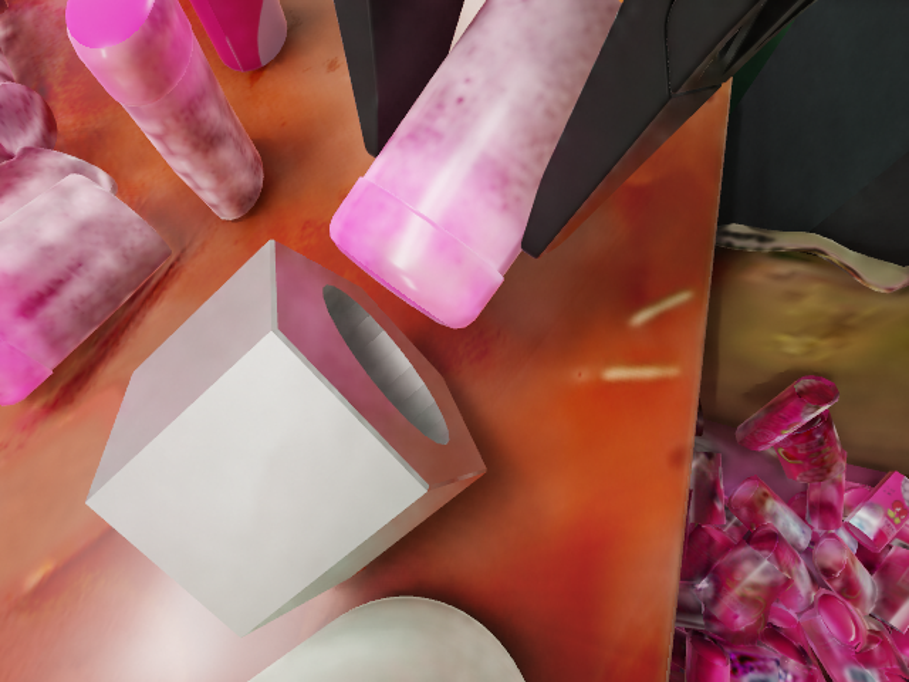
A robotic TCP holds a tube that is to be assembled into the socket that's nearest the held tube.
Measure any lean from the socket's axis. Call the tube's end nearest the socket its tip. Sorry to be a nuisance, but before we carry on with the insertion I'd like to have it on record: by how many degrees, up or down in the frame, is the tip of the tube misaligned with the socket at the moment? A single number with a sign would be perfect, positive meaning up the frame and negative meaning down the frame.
-13.1°
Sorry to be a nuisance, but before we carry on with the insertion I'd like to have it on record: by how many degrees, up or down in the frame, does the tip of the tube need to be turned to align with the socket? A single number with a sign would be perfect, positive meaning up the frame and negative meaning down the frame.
+13.1°
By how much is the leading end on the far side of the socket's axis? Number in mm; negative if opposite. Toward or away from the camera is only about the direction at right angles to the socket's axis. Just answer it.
+5
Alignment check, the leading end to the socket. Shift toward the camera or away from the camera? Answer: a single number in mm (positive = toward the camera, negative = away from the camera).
+5
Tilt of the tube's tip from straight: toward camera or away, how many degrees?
Toward, 6.1°
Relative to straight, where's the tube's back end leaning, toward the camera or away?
It's leaning away from the camera.
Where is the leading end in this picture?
(388, 287)
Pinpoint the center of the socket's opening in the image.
(386, 360)
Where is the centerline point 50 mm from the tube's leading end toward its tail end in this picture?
(535, 79)
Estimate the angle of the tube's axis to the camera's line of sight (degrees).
86.4 deg
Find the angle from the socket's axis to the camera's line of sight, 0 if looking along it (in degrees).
73.2 deg
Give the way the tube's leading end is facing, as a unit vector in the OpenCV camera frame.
[-0.59, 0.81, 0.07]
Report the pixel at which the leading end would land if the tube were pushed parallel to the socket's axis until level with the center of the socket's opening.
(356, 316)
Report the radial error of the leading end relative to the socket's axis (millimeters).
12 mm
